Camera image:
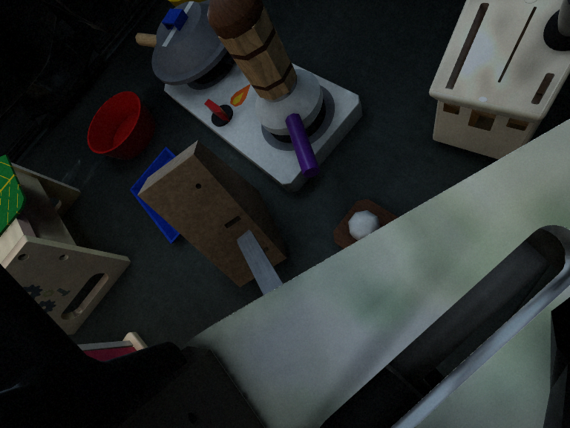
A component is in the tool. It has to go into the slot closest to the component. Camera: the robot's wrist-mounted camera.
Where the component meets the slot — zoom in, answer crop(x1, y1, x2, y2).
crop(170, 140, 300, 270)
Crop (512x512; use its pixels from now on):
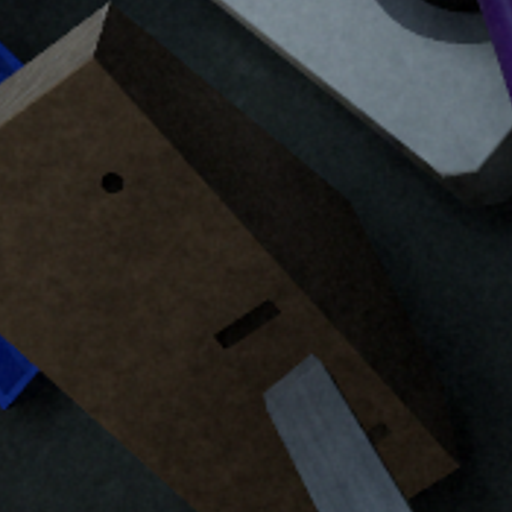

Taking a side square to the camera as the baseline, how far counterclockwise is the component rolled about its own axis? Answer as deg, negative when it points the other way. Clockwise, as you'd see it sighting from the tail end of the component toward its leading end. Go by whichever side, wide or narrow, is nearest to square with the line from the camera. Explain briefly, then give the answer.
Across its leading end, its midline runs from (263, 395) to (314, 353)
Square to the camera, that would run from (259, 390) to (318, 358)
So it's rolled about 14° counterclockwise
Final answer: +14

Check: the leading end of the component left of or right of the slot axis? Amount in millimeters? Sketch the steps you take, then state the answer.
Leading end at (289, 374), slot at (247, 324)
Gap along the axis ≈ 40.1 mm
Pushed straight in, it lands at (282, 274)
Its miss has a component of 37.3 px right
Scale that way ≈ 4.44 px/mm
Offset = 37.3 / 4.44 = 8.4 mm
Final answer: right, 8.4 mm

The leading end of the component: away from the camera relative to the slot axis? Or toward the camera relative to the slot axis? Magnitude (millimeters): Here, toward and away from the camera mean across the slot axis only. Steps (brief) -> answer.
Leading end at (289, 374), slot at (247, 324)
Gap along the axis ≈ 40.1 mm
Pushed straight in, it lands at (282, 274)
Its miss has a component of 48.5 px toward the camera
Scale that way ≈ 3.78 px/mm
Offset = 48.5 / 3.78 = 12.8 mm
Final answer: toward, 12.8 mm

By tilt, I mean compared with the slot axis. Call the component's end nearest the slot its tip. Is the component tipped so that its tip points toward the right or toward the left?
Its tip points toward the left.

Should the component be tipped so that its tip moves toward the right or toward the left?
Its tip should move toward the right.

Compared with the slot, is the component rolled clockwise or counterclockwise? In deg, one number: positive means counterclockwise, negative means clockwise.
0
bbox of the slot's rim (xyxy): [212, 298, 282, 350]
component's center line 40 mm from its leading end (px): (356, 496)
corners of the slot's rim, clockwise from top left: (212, 336), (269, 298), (282, 312), (225, 350)
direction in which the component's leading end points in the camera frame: [-0.40, -0.46, 0.79]
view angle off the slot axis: 32 degrees
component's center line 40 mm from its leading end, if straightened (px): (297, 508)
